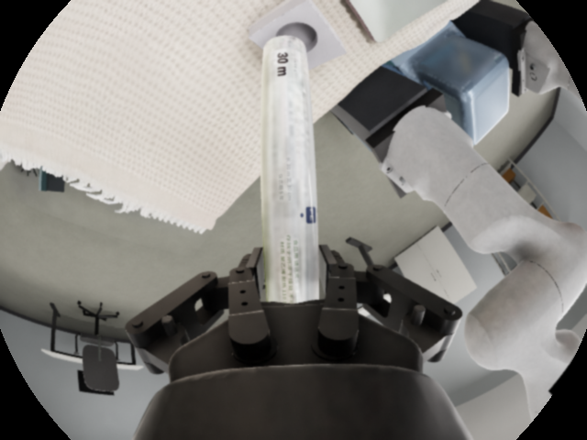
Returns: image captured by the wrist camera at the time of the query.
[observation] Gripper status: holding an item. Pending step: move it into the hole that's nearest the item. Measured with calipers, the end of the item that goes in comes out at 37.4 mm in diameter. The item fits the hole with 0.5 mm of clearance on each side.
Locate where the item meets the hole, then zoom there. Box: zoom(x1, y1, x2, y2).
zoom(200, 0, 400, 200)
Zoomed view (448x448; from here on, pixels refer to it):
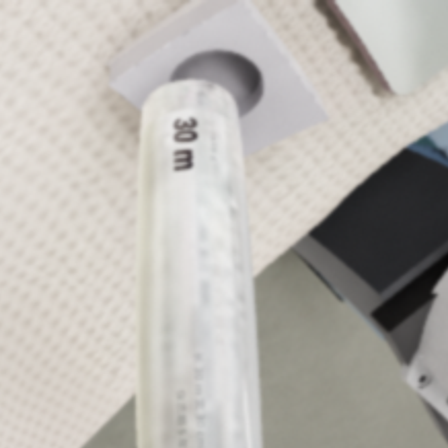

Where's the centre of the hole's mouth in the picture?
[216, 88]

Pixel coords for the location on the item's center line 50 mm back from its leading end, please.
[192, 206]

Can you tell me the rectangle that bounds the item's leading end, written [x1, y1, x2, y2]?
[142, 78, 236, 137]

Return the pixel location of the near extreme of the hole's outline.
[213, 50]

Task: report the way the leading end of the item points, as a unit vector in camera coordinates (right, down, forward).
[-0.03, -1.00, -0.02]

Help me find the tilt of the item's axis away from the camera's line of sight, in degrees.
45.4°

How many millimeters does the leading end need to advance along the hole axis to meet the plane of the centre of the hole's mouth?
11 mm

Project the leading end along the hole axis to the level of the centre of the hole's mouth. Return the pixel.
[188, 96]

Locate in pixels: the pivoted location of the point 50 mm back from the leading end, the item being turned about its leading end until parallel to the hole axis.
[193, 187]

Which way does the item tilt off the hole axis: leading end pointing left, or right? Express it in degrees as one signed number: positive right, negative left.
+1.6

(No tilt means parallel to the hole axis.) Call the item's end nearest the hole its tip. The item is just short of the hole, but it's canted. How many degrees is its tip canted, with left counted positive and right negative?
-1.6°

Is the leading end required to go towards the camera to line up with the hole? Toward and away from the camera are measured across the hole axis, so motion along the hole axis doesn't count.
Yes

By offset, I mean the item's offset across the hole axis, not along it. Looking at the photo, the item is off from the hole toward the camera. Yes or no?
No

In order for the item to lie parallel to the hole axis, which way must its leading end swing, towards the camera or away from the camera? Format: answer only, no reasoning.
Away

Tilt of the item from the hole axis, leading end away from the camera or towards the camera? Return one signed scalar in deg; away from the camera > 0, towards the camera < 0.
-11.9
